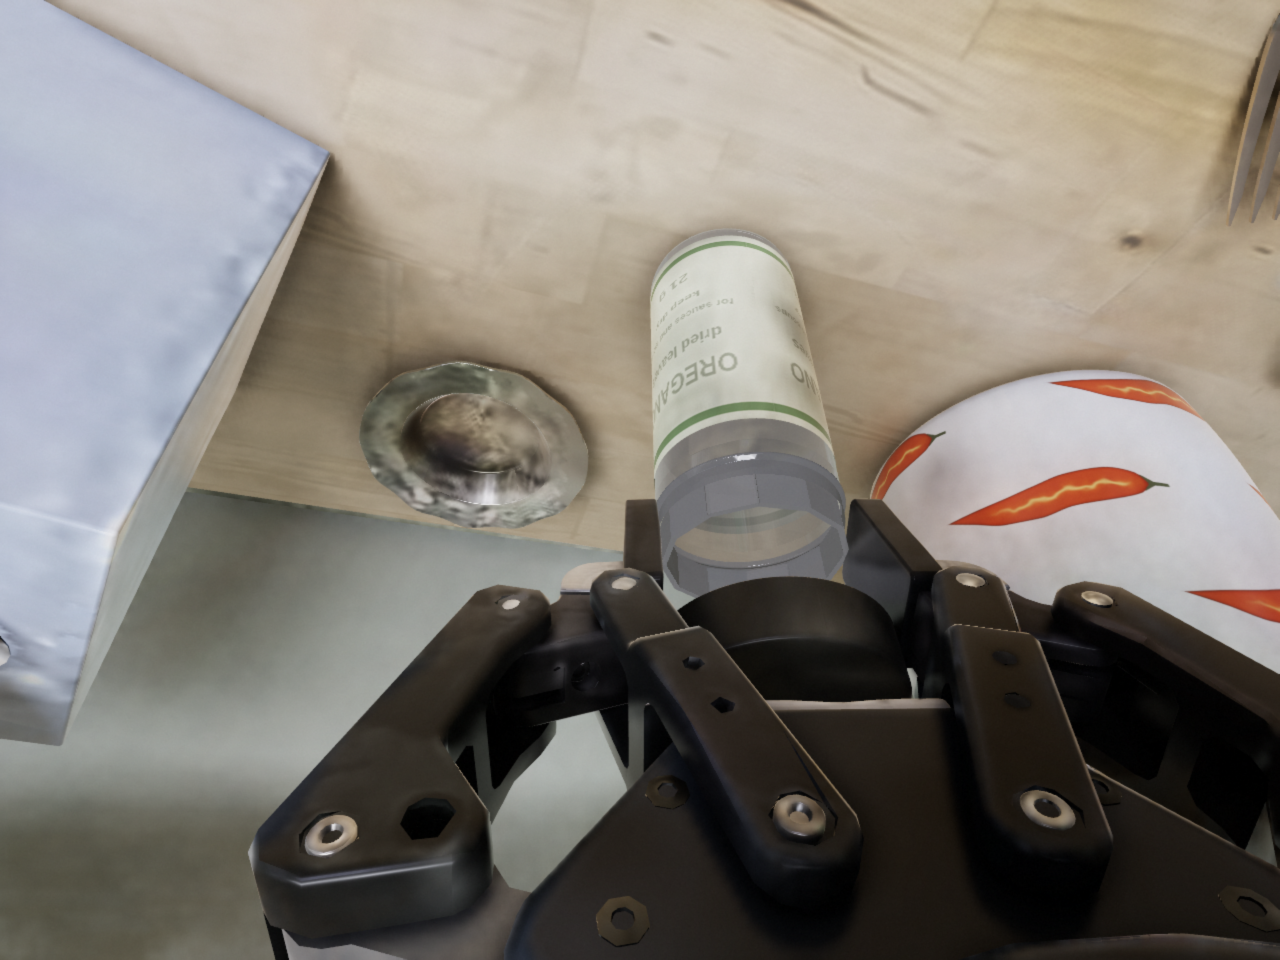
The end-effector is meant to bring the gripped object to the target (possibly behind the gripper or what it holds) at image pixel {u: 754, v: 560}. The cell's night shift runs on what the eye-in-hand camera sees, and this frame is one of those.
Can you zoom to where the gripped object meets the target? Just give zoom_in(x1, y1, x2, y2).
zoom_in(610, 470, 1000, 860)
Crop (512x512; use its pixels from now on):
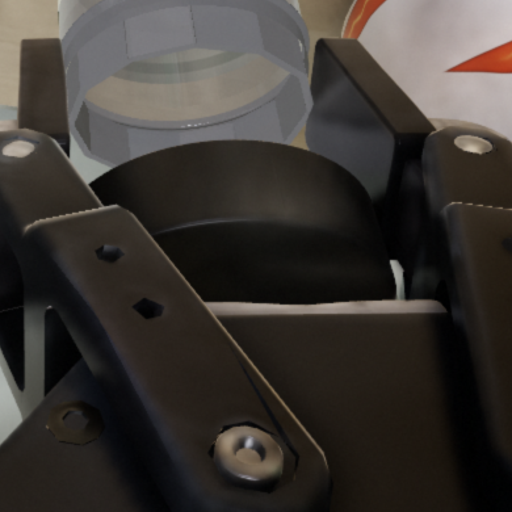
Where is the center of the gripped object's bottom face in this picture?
(211, 240)
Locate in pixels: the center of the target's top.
(189, 118)
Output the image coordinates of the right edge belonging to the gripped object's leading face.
(374, 218)
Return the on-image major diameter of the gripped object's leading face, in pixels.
322 px
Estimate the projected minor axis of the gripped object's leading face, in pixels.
180 px
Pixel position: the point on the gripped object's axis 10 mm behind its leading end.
(221, 297)
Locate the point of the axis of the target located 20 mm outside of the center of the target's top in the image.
(203, 219)
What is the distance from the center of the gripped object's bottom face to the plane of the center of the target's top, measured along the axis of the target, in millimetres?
26.7 mm
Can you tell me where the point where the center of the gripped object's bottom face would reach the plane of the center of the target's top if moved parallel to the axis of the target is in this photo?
(190, 100)
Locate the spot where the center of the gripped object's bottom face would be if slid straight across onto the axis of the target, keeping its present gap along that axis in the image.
(209, 256)
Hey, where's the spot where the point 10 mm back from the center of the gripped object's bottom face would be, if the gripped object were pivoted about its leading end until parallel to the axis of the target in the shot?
(220, 301)
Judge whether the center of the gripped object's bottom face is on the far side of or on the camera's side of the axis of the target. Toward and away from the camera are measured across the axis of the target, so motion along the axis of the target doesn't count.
camera's side
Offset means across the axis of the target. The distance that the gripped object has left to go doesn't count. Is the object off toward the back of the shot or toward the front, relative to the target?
Toward the front
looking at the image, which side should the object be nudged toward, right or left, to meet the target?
left
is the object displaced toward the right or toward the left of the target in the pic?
toward the right
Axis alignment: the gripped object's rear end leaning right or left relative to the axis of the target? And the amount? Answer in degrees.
right, 1.5°
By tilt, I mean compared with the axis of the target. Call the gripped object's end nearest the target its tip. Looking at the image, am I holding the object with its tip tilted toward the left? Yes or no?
Yes
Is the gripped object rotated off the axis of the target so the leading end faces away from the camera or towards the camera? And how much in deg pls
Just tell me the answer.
away, 7.5°
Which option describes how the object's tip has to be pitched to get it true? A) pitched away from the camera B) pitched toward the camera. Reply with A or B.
B
